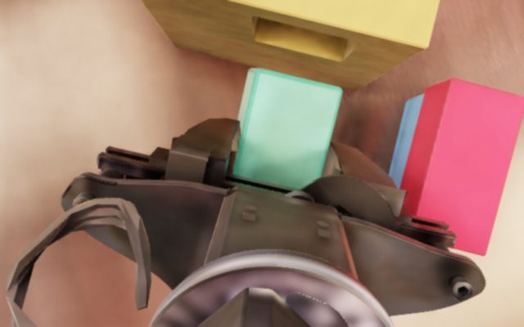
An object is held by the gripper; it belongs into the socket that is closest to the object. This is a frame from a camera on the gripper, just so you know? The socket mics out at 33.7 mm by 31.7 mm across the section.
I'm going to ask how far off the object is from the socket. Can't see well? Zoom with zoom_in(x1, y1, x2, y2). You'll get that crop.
zoom_in(110, 0, 400, 290)
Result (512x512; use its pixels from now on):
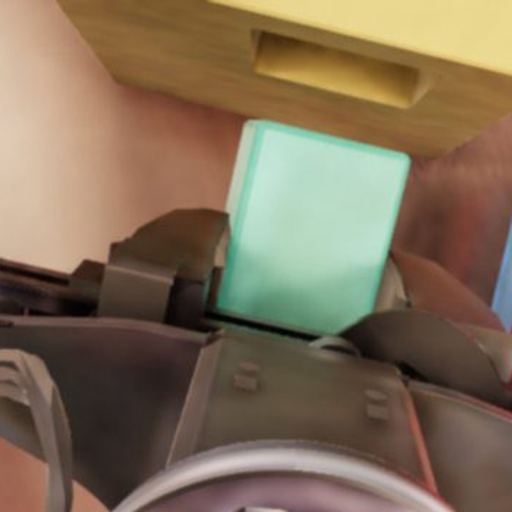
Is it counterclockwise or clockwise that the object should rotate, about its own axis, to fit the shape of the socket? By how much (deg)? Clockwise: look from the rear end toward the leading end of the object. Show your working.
Across its leading end, its midline runs from (251, 117) to (394, 151)
Matched to the socket, that would run from (251, 117) to (396, 152)
So it's rolled about 8° clockwise
Answer: 8° counterclockwise
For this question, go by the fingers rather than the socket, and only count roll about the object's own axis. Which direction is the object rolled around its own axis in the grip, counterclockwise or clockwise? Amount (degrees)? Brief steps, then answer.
Across its leading end, its midline runs from (251, 117) to (394, 151)
Square in the fingers, that would run from (251, 117) to (396, 152)
So it's rolled about 8° clockwise
Answer: 8° clockwise
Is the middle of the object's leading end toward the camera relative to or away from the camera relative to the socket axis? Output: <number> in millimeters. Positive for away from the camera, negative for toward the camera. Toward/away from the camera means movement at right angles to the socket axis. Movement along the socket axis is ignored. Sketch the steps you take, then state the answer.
Leading end at (324, 134), socket at (338, 72)
Gap along the axis ≈ 10.5 mm
Pushed straight in, it lands at (336, 83)
Its miss has a component of 10.6 px away from the camera
Scale that way ≈ 1.25 px/mm
Offset = 10.6 / 1.25 = 8.5 mm
Answer: 8.5
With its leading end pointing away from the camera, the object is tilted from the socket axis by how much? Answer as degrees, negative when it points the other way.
-9
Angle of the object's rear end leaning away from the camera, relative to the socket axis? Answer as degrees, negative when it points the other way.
9
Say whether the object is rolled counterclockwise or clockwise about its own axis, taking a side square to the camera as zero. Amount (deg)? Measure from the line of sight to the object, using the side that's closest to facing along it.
11° clockwise
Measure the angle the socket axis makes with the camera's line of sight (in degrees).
76
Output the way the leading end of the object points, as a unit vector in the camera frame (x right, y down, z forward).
[0.23, -0.96, -0.17]
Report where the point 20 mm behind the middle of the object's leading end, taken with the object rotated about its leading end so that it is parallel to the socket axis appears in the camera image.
(300, 233)
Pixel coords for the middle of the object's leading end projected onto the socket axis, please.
(325, 127)
